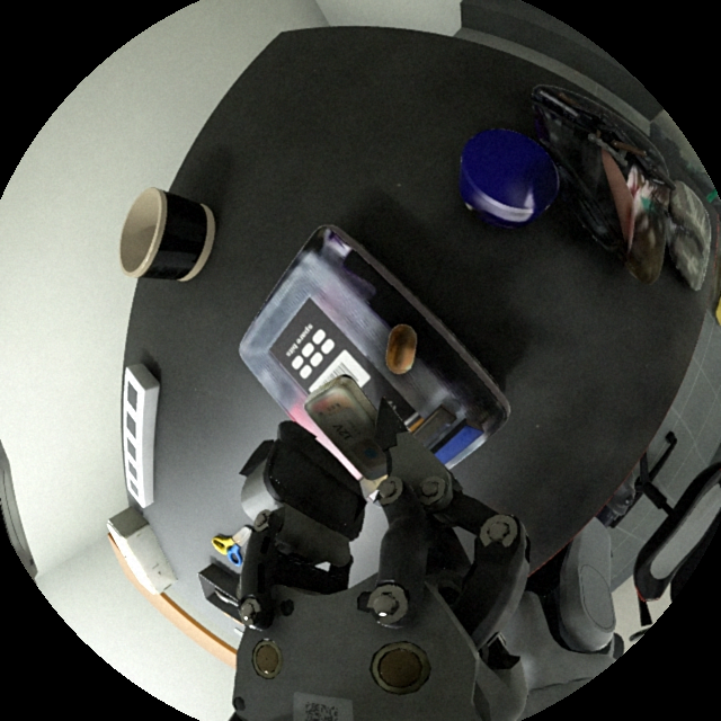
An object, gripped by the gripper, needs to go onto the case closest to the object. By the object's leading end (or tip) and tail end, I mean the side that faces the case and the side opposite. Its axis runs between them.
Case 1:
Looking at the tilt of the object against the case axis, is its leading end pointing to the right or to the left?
Left
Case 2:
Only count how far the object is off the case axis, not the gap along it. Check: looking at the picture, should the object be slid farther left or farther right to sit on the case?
Farther left
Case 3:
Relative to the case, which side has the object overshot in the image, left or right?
Right
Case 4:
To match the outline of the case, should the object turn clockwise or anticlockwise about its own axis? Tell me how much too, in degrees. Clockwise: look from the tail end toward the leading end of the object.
13° anticlockwise
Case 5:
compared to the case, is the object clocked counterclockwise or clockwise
clockwise
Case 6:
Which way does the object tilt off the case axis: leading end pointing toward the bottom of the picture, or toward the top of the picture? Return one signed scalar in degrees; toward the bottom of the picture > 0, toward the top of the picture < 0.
-14
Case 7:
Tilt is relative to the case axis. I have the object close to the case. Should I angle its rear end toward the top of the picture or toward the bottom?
Top
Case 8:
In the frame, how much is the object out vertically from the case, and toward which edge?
15 mm, toward the bottom edge
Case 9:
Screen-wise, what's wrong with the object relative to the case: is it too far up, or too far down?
It's too far down on the screen.
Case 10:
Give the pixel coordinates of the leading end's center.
[360, 425]
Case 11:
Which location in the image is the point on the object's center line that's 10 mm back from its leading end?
[356, 438]
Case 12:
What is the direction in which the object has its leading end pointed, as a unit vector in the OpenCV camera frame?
[0.18, -0.39, 0.90]
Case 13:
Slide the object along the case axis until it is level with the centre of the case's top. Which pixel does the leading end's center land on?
[375, 406]
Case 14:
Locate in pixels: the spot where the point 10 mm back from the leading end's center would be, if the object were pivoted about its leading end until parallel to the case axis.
[354, 433]
